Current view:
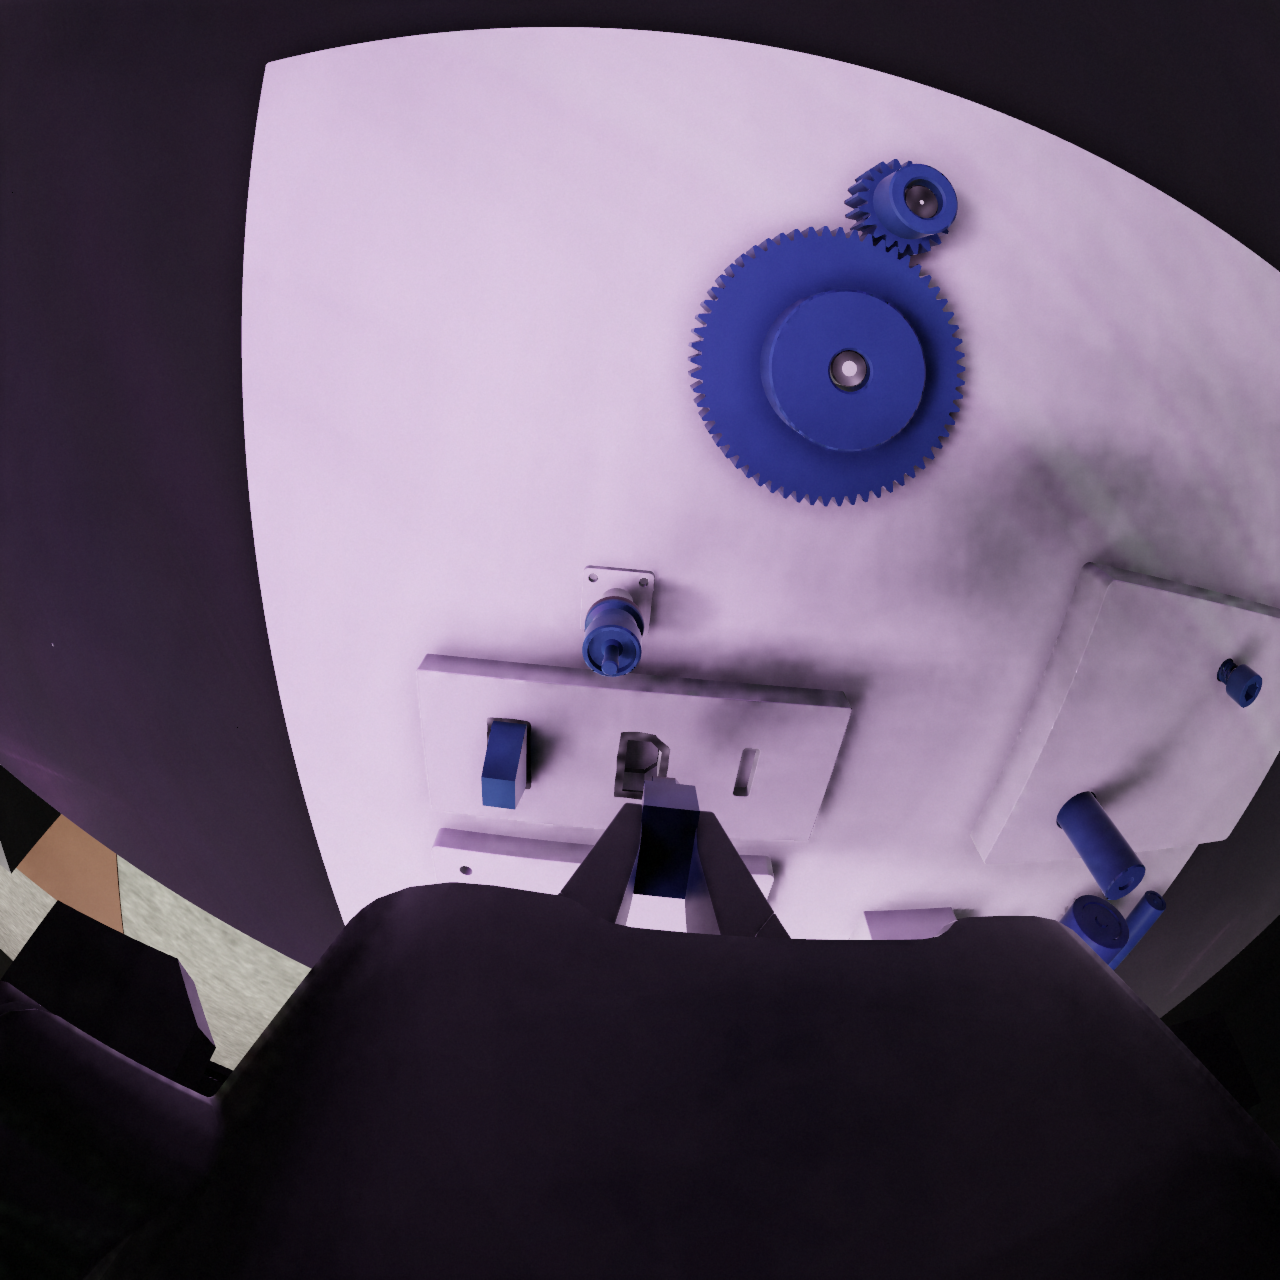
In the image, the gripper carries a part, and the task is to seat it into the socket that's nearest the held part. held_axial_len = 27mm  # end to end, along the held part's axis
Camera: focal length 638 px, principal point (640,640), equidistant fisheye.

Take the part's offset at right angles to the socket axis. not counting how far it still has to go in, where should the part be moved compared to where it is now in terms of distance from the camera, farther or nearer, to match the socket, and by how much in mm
farther, 1.7 mm

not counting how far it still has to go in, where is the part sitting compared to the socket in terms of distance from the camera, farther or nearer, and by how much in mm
nearer, 1.7 mm

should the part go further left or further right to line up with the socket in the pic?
further left

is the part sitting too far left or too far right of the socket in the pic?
too far right

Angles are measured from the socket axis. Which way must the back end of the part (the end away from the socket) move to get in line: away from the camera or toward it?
Away from the camera

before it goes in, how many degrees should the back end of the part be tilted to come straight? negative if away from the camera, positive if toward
-21°
